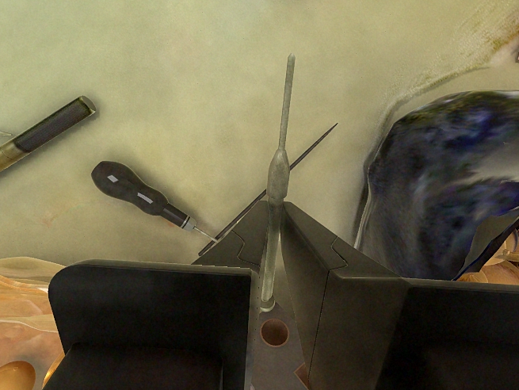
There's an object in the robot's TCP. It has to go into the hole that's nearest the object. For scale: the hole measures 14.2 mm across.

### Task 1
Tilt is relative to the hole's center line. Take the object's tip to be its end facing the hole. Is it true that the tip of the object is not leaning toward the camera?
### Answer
Yes
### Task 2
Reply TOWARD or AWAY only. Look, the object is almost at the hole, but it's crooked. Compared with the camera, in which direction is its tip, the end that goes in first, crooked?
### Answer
AWAY
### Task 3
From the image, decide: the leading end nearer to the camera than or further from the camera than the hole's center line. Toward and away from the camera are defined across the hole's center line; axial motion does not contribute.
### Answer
Further
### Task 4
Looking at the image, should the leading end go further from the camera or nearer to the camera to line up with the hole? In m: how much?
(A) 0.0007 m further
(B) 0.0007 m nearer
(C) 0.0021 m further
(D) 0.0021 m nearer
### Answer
D
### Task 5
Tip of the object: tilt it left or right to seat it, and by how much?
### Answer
Right by 5°
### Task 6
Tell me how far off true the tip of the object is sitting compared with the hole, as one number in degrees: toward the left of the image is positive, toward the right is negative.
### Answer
5°
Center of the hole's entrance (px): [274, 332]
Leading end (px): [264, 303]
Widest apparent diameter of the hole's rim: 27 px
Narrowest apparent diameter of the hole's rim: 25 px
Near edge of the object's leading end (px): [264, 313]
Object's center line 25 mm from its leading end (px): [267, 271]
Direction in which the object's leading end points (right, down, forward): [-0.03, 0.90, 0.44]
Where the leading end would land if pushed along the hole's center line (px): [264, 327]
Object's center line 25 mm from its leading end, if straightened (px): [263, 265]
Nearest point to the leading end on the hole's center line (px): [274, 308]
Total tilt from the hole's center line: 9°
